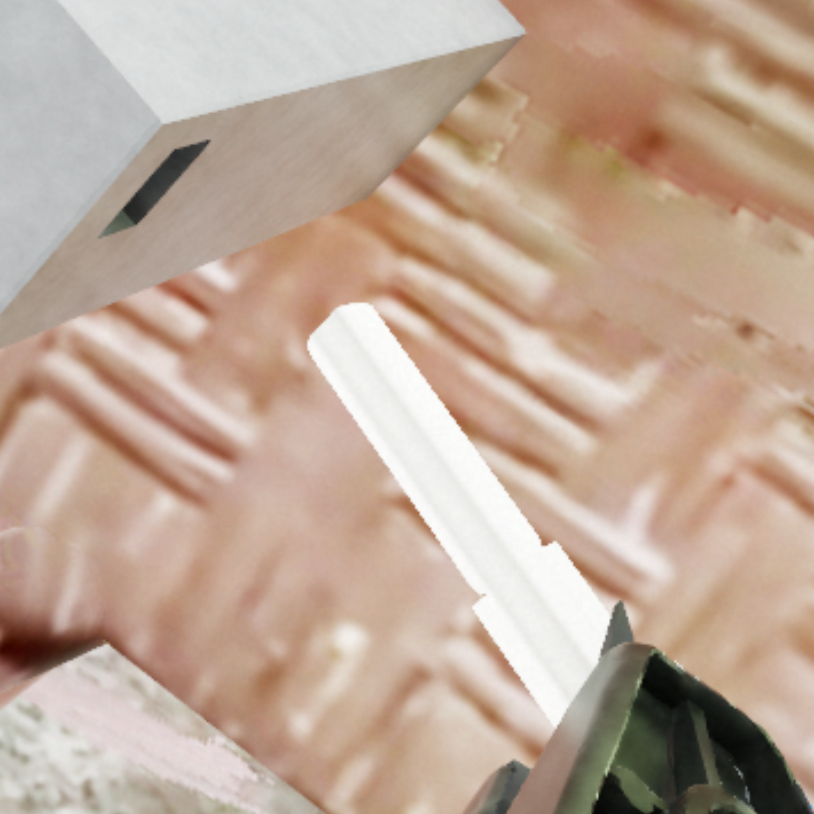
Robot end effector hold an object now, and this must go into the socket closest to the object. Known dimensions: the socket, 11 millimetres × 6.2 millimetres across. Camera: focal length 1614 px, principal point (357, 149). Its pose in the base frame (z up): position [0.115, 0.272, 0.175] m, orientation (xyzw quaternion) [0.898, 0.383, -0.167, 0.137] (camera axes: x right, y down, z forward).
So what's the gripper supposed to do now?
Tilt the object's tail end 5 degrees to the right and 10 degrees away from the viewer, pivoting on its leading end. Move the object 4.1 mm to the left. Then guide it straight in.
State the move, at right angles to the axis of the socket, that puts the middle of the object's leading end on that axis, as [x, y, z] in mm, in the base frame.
[0.0, -3.5, 2.0]
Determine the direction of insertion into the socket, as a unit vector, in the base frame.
[-1.00, 0.00, 0.00]
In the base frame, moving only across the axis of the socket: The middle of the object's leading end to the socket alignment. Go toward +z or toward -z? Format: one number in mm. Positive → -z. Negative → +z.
-2.0
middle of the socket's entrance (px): (154, 188)
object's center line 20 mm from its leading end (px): (482, 529)
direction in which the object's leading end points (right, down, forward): [-0.56, -0.74, 0.37]
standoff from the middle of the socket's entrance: 17.7 mm
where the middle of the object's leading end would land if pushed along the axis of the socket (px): (193, 156)
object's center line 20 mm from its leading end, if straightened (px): (502, 516)
